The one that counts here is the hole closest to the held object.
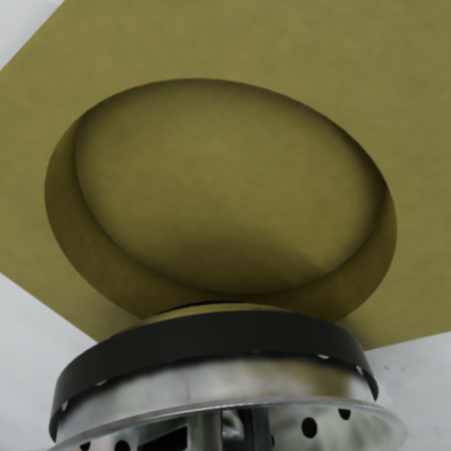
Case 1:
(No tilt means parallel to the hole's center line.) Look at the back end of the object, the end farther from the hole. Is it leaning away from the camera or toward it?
Away
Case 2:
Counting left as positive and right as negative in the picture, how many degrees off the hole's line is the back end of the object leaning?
-17°
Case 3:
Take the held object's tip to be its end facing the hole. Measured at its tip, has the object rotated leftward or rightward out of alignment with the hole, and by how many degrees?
Leftward, 17°
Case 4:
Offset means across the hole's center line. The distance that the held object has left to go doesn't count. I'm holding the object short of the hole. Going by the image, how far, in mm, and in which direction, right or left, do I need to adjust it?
4 mm, left
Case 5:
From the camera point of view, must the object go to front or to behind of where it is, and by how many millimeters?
To front, 30 mm
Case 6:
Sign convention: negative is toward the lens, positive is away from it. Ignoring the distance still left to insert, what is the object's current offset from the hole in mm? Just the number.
30
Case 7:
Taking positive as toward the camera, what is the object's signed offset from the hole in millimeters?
-30 mm
